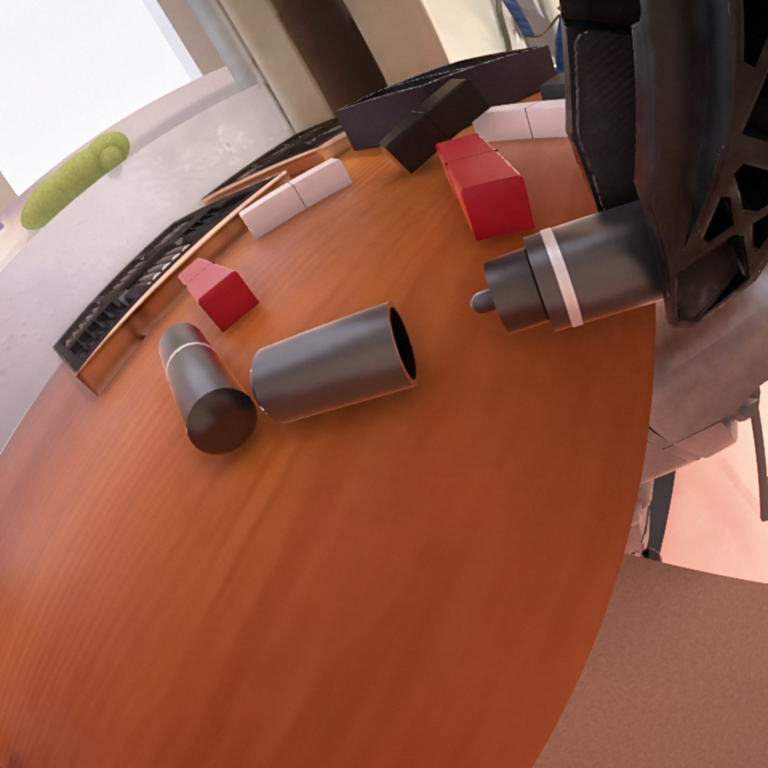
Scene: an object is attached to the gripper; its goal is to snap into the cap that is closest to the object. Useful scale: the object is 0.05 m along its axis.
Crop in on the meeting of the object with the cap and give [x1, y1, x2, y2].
[210, 30, 680, 500]
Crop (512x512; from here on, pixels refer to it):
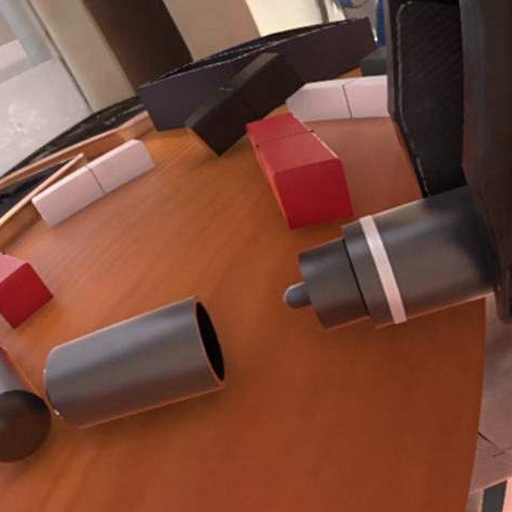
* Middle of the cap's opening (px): (210, 341)
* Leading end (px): (284, 301)
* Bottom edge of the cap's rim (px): (223, 381)
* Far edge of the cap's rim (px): (217, 338)
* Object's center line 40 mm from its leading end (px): (470, 242)
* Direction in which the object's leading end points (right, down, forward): [-0.83, 0.24, 0.50]
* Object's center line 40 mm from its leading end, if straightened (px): (458, 252)
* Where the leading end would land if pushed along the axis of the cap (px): (204, 327)

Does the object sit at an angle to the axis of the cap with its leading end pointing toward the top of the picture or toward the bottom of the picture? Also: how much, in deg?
Down, 1.5 degrees

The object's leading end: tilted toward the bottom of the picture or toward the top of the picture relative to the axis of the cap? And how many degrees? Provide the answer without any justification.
Down, 1.5 degrees

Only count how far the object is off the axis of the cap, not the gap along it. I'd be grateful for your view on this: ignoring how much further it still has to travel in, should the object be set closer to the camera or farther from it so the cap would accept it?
farther

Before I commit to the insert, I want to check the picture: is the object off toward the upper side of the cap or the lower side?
It's off toward the upper side in the picture.

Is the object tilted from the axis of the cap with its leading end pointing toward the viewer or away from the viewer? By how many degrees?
Away, 14.1 degrees
